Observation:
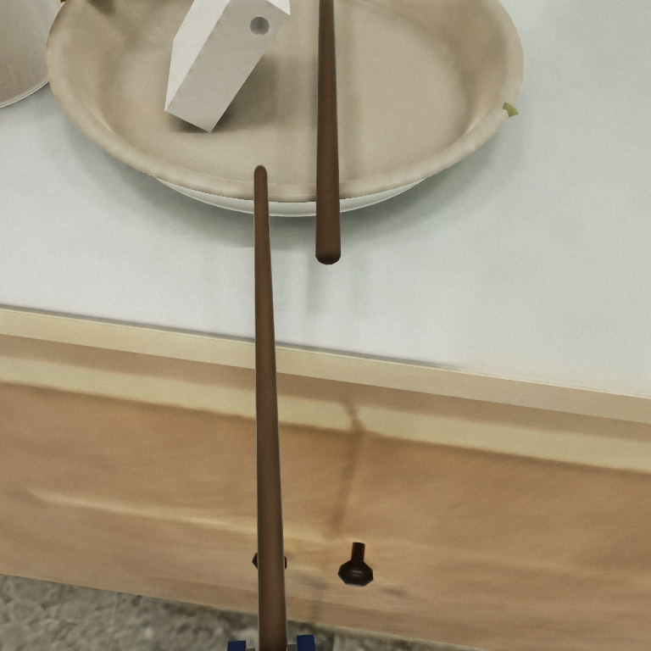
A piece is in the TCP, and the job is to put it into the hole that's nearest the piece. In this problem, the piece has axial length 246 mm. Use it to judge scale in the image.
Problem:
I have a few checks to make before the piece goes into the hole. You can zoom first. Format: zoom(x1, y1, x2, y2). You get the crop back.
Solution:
zoom(130, 0, 480, 350)
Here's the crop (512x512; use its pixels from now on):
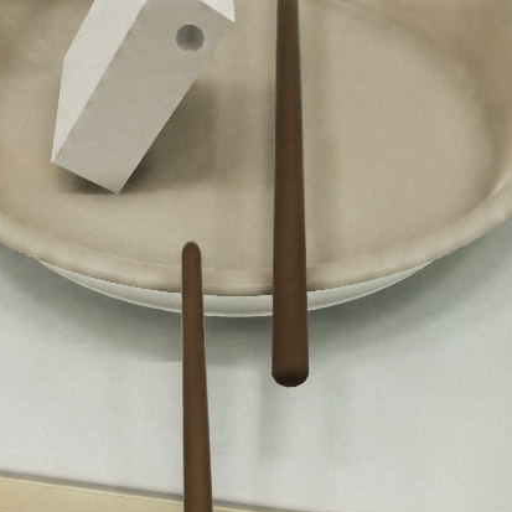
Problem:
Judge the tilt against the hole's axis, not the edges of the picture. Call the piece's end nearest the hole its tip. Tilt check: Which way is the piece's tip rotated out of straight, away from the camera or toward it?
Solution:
The tip is rotated 13° toward the camera.
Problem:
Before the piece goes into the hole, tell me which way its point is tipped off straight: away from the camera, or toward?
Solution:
Toward
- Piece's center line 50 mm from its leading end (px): (197, 473)
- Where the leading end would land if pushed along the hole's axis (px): (189, 57)
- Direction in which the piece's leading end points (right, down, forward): [-0.06, -0.94, 0.33]
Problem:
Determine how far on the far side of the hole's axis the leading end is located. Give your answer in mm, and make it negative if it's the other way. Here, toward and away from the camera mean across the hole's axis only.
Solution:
4.8
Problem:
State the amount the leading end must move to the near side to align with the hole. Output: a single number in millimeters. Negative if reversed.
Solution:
4.8
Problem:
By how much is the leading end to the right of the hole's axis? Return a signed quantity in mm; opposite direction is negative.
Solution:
-0.1
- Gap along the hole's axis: 67.1 mm
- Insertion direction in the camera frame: [-0.06, -0.84, 0.54]
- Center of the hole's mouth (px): (190, 38)
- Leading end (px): (191, 245)
